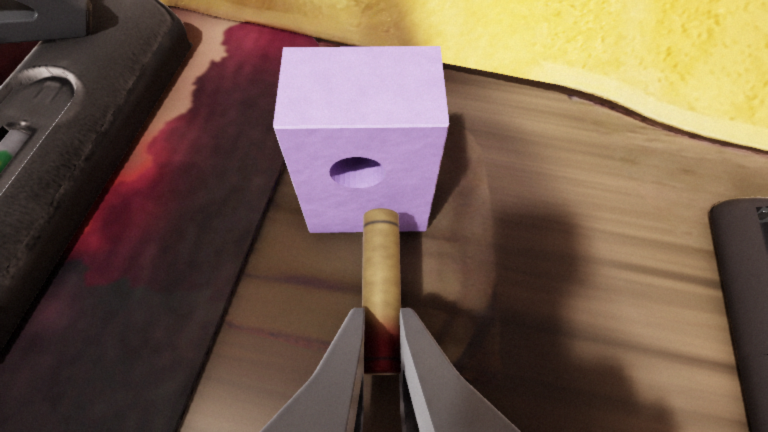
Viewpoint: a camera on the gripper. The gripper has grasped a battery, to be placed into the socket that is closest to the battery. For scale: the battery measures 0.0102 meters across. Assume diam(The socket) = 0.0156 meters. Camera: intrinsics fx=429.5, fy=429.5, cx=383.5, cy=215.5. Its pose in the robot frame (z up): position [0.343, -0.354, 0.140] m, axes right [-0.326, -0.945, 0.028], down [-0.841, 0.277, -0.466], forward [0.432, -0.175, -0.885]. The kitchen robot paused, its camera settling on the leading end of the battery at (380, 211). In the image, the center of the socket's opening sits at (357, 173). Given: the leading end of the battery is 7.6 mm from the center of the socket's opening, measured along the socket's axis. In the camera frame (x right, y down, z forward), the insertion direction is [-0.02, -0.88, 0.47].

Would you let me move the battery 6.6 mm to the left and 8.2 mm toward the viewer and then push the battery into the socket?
Not yet. Swing the battery's tail end 4 degrees toward the viewer, pivoting on its leading end. Then make that move, and push it straight in.

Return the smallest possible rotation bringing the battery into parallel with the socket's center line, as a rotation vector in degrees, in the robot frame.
[1, 4, 0]

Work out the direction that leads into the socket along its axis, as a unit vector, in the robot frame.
[0.95, -0.31, 0.00]

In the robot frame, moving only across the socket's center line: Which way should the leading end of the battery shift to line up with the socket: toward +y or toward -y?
+y

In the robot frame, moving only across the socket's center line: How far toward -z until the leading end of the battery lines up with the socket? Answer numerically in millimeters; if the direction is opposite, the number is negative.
-8.2
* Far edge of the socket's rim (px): (358, 188)
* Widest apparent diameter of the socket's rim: 56 px
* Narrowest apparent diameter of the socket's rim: 31 px
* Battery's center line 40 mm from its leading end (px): (381, 356)
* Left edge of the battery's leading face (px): (363, 211)
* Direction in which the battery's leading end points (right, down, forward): [-0.01, -0.91, 0.40]
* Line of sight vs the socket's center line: 57 degrees
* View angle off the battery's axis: 66 degrees
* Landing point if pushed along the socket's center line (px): (380, 188)
